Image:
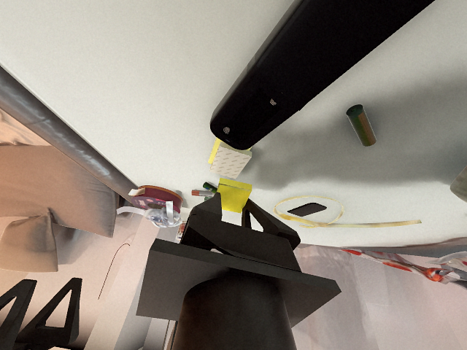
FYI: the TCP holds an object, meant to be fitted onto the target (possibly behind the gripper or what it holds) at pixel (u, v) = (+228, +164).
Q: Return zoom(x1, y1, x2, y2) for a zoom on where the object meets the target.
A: zoom(170, 90, 280, 200)
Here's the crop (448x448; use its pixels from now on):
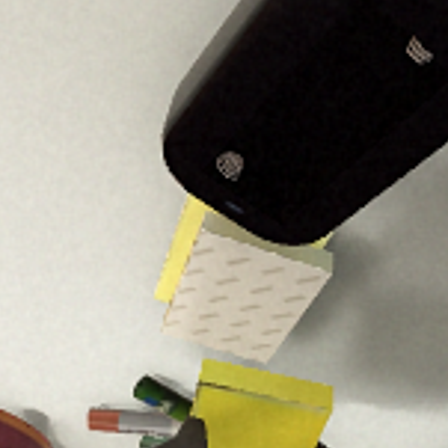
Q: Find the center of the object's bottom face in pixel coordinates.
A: (251, 425)
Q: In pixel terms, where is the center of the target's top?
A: (238, 305)
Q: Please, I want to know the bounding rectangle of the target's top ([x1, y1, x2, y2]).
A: [160, 228, 331, 364]
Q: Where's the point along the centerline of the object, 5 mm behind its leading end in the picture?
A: (249, 438)
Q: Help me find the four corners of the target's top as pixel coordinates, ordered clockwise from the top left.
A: (201, 228), (331, 272), (266, 364), (160, 334)
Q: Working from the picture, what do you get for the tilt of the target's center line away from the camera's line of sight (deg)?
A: 52
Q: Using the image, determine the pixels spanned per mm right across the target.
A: 3.5
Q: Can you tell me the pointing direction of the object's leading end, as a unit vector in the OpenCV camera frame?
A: [0.10, -0.69, 0.71]
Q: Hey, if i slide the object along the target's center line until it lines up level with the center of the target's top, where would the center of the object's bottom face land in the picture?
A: (260, 350)
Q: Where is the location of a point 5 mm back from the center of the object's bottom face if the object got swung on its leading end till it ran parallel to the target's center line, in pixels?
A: (249, 440)
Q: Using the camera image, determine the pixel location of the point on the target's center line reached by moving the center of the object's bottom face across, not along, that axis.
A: (225, 384)
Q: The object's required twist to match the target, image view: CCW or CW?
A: CW
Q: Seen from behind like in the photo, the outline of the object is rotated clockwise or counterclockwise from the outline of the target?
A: counterclockwise
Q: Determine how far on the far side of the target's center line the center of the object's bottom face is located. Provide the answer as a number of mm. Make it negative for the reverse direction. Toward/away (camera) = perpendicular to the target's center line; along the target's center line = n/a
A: 21.1
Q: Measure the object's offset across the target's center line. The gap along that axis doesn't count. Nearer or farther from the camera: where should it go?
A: nearer
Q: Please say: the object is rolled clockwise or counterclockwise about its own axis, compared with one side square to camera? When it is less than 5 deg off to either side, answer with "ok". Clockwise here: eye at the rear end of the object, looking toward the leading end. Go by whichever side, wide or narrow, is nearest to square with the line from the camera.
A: clockwise
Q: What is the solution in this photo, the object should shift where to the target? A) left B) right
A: A
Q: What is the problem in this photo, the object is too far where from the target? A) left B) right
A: B
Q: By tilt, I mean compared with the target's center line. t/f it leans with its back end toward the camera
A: true
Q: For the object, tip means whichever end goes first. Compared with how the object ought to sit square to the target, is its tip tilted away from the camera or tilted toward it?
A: Away from the camera
